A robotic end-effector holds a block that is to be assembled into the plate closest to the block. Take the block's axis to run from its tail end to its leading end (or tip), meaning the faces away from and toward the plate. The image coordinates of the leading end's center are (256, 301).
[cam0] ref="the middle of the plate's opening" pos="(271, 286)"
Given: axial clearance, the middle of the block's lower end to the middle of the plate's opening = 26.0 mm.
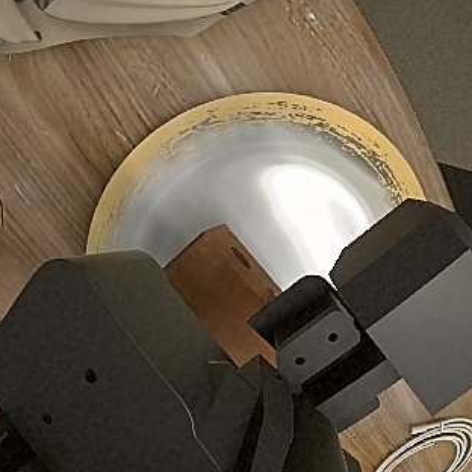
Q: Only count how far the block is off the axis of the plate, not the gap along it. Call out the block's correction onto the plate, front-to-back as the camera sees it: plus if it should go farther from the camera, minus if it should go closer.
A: +6.6 mm
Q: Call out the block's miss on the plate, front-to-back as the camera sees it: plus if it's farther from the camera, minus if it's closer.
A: -6.6 mm
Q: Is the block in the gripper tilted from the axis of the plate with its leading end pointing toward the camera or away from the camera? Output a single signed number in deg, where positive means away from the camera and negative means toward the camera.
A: 15.0
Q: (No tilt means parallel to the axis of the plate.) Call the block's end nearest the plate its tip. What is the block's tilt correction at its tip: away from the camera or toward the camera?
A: The tip needs 15.0° toward the camera.
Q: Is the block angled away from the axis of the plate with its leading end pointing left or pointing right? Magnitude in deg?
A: right, 9.4°
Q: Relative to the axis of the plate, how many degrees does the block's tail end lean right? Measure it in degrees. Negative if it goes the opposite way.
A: -9.4
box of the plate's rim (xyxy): [89, 97, 429, 417]
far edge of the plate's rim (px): (312, 406)
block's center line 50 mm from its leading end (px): (246, 329)
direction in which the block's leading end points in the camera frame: [0.10, -0.29, 0.95]
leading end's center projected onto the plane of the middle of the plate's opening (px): (251, 284)
